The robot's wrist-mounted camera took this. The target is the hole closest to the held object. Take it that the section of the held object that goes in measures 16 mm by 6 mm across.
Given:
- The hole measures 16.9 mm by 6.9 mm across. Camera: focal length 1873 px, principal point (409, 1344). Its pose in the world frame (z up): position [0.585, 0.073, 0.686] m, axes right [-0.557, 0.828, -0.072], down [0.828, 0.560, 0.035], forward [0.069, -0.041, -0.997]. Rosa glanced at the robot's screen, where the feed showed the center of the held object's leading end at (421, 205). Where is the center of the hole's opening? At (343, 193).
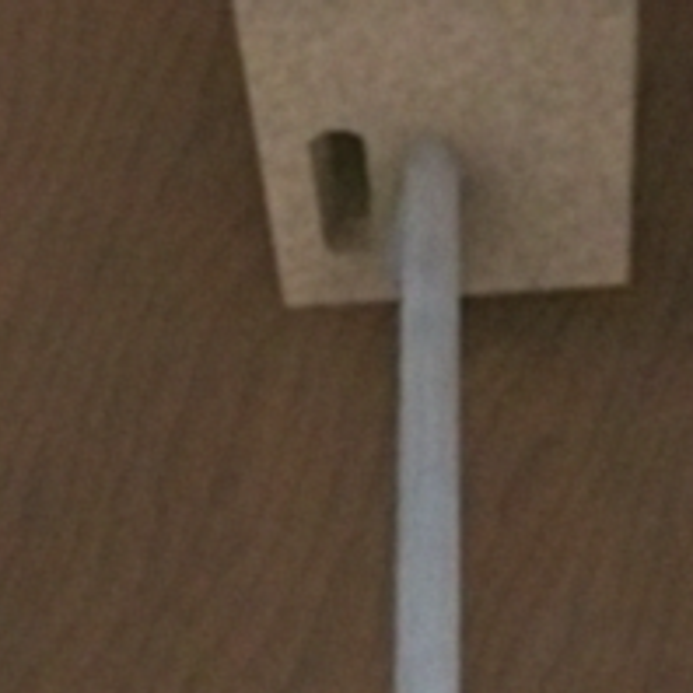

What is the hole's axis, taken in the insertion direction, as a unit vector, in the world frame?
[-0.76, -0.54, -0.35]
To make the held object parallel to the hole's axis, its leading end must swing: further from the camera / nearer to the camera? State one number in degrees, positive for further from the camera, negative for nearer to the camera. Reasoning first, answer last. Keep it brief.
If it were straight, the held object would be seen about 40° from end-on
It's seen about 35° from end-on
Its back end leans 40 - 35 = 5° nearer to the camera, so its leading end points further from the camera
Answer: -5
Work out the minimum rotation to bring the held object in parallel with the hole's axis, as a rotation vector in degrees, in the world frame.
[-3, 5, 0]
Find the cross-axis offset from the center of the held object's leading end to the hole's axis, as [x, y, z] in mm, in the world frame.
[5.7, -7.9, -0.1]
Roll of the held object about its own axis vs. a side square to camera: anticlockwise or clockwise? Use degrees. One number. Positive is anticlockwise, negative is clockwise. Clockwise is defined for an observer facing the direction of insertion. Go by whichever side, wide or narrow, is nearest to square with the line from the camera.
-12
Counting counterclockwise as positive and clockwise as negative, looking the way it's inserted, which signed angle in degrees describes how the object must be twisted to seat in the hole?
17°
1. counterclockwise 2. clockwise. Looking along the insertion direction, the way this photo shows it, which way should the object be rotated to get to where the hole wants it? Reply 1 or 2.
1
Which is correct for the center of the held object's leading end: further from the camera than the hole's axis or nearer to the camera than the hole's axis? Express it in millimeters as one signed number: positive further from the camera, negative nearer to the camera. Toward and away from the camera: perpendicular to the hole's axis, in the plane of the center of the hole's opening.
-1.1
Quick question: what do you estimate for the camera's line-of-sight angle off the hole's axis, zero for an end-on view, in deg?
40°
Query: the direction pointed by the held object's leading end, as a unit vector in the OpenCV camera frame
[0.01, -0.91, 0.41]
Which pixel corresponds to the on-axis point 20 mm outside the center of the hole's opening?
(341, 319)
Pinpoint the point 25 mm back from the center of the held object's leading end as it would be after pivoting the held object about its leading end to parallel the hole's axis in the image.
(421, 365)
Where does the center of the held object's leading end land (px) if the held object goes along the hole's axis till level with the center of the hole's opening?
(421, 187)
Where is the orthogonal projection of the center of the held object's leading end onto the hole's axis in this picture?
(342, 211)
